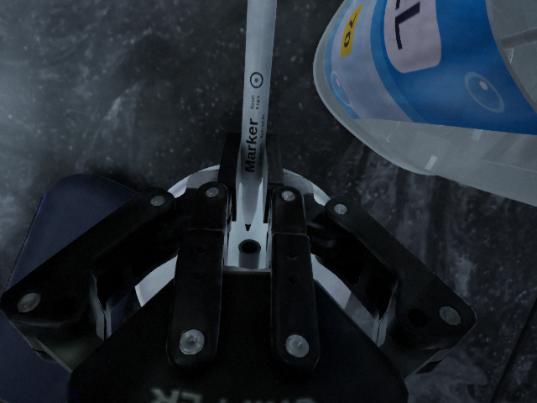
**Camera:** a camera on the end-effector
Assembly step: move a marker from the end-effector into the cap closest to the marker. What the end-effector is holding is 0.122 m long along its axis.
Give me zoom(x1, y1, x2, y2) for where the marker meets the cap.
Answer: zoom(190, 180, 290, 280)
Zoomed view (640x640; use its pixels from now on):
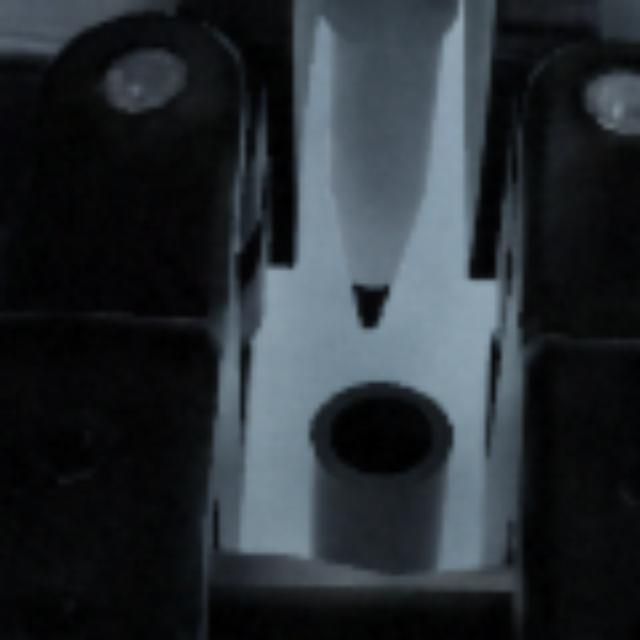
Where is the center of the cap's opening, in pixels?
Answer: [381, 435]
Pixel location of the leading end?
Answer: [368, 327]
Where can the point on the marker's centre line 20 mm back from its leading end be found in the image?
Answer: [379, 152]
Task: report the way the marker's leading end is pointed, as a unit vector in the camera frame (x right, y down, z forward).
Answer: [-0.08, 0.75, 0.65]
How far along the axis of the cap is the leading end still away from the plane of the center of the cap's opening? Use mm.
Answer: 12.0 mm
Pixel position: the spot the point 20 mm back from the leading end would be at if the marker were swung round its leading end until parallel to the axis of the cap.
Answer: [376, 152]
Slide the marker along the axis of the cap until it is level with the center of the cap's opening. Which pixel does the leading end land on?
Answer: [364, 421]
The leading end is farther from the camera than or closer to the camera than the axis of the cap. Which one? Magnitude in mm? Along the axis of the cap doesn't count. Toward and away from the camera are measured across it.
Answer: 1.6 mm farther
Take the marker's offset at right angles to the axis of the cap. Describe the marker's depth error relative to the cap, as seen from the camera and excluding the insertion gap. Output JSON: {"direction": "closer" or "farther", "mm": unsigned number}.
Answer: {"direction": "farther", "mm": 1.6}
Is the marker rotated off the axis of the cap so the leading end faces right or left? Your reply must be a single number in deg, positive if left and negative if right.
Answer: 1
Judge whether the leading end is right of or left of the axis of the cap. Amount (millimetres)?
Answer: 1.6 mm left
